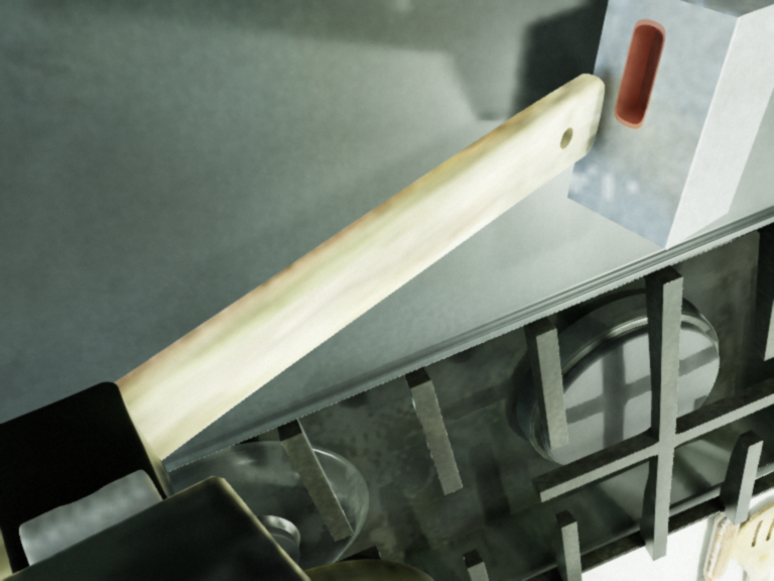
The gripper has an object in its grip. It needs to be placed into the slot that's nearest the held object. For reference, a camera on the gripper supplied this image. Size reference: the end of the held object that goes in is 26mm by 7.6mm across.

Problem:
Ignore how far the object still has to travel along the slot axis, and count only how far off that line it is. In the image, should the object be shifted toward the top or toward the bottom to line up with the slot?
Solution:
Toward the top
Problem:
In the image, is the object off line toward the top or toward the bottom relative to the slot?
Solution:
Toward the bottom
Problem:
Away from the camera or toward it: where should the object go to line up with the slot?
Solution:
Toward it
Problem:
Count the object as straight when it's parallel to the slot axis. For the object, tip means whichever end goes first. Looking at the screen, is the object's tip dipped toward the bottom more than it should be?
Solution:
No
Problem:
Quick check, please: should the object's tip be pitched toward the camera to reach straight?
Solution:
Yes
